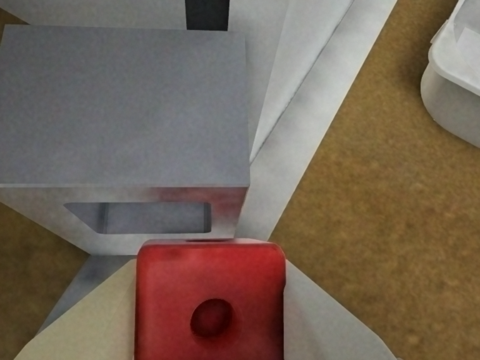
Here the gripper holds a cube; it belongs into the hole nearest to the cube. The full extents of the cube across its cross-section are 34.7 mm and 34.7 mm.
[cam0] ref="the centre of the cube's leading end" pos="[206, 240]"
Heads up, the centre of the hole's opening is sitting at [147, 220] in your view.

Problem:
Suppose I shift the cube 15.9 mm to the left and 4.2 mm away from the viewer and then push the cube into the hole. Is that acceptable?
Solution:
No. Swing the cube's tail end 14° toward the viewer, pivoting on its leading end. Turn it 7° anticlockwise, as seen from its tail end. Then make that move, and guide it straight in.

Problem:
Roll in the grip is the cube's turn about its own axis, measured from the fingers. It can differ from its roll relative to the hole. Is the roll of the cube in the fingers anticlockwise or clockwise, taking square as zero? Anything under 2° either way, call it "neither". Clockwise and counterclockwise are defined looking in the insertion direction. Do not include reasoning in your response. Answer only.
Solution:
Clockwise

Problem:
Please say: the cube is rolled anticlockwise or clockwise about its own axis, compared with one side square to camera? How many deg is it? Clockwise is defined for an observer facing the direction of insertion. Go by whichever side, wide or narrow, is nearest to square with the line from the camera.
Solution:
7° clockwise
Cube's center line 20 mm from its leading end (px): [205, 317]
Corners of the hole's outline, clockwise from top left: [59, 202], [212, 201], [211, 233], [98, 234]
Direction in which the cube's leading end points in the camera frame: [0.00, -0.99, 0.10]
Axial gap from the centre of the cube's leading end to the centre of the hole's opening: 6.5 mm
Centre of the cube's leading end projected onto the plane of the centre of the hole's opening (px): [206, 217]
